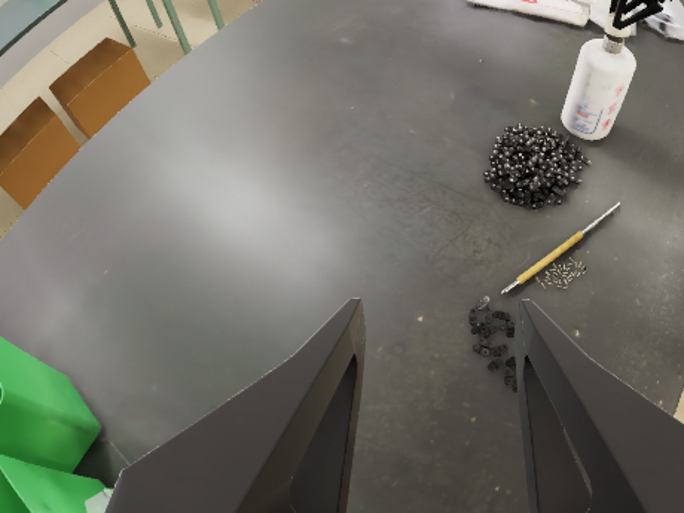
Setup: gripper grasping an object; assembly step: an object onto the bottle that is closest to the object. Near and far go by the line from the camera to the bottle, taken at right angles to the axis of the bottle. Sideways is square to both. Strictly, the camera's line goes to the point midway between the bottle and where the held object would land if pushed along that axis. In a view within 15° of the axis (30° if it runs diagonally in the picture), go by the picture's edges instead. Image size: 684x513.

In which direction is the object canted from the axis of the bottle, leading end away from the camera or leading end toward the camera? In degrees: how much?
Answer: Toward, 6°
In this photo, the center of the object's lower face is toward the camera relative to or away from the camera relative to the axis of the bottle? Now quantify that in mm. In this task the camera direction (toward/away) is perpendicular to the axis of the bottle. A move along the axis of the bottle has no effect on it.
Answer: Unclear from this view: probably between 0 mm and 21 mm away. I'd look again from closer, or from another side.
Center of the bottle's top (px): (614, 37)
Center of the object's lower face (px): (617, 32)
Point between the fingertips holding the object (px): (613, 22)
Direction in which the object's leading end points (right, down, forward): [0.10, 0.66, 0.75]
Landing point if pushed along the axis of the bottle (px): (615, 36)
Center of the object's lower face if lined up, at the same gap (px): (616, 33)
